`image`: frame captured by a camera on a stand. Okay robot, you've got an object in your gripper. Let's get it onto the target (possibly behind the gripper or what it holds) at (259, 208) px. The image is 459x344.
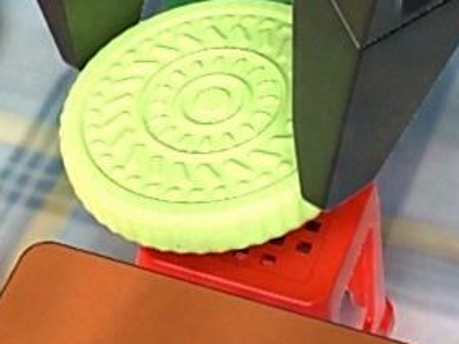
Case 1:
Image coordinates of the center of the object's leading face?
(220, 137)

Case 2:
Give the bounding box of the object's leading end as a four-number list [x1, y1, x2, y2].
[70, 32, 375, 256]

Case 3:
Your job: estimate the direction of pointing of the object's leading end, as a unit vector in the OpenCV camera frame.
[0.16, 0.67, 0.72]

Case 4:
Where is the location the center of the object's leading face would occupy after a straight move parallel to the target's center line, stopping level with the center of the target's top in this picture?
(220, 171)

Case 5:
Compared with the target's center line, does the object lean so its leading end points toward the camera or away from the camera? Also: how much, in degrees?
Toward, 2 degrees

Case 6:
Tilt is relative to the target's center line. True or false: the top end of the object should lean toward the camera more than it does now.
True

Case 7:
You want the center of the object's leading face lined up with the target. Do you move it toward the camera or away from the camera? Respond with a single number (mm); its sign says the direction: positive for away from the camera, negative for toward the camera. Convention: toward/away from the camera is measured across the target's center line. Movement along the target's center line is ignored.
-6.7

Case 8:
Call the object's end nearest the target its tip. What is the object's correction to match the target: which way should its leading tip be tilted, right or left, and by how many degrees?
Left, 10 degrees

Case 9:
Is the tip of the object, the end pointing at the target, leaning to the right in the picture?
Yes

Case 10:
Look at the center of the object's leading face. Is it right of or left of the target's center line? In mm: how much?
Left, 5.9 mm

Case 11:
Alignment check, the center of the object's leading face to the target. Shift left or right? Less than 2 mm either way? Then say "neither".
Right
